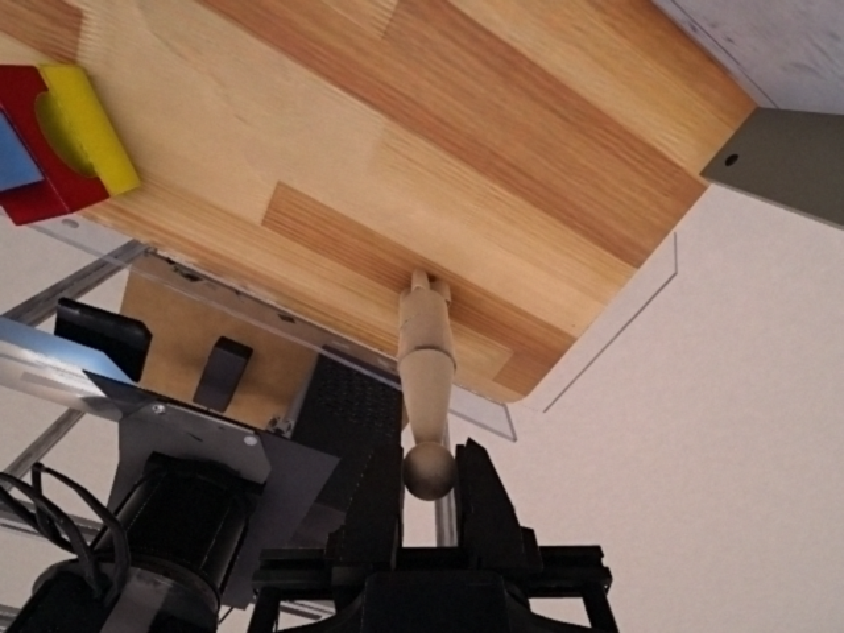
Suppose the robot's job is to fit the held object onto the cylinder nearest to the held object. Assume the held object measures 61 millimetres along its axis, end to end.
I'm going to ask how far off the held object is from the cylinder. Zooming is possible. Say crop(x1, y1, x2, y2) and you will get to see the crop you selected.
crop(300, 280, 560, 540)
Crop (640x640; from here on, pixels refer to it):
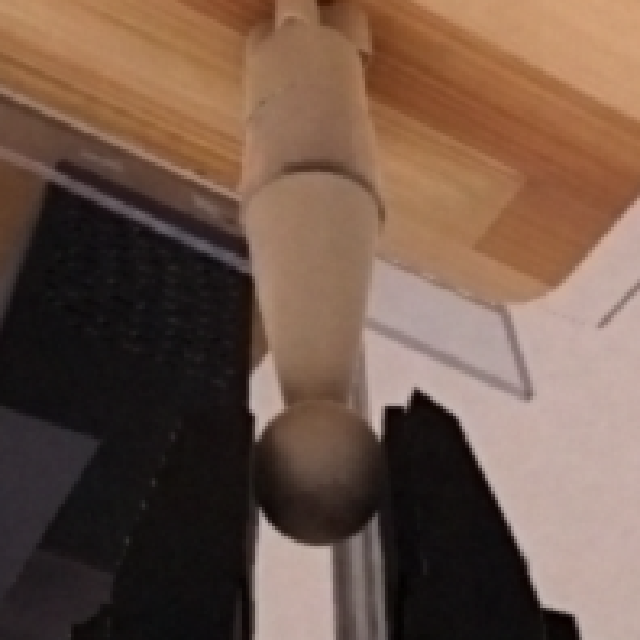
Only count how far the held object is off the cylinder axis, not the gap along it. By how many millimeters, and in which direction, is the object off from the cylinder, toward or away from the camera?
7.8 mm toward the camera
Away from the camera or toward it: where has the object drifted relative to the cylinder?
Toward it
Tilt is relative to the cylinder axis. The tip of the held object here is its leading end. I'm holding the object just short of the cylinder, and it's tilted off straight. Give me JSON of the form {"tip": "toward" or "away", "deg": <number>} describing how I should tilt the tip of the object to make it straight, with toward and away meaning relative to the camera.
{"tip": "away", "deg": 10}
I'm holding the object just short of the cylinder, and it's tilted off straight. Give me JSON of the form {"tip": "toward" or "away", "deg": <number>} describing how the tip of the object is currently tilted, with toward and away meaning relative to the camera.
{"tip": "toward", "deg": 10}
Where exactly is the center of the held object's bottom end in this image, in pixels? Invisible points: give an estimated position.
(311, 219)
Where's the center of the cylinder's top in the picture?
(312, 222)
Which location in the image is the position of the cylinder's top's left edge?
(239, 224)
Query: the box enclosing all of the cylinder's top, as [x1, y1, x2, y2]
[240, 161, 385, 279]
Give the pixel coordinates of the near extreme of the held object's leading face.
(310, 171)
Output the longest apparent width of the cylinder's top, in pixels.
145 px
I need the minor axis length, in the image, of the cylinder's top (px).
117 px
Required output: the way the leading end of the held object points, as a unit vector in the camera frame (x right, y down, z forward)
[-0.01, -0.64, 0.77]
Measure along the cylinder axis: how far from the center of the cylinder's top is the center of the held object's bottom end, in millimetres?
9.5 mm
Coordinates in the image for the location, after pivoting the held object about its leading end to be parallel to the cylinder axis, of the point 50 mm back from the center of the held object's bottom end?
(318, 430)
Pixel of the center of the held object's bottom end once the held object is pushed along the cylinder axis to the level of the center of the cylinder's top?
(310, 189)
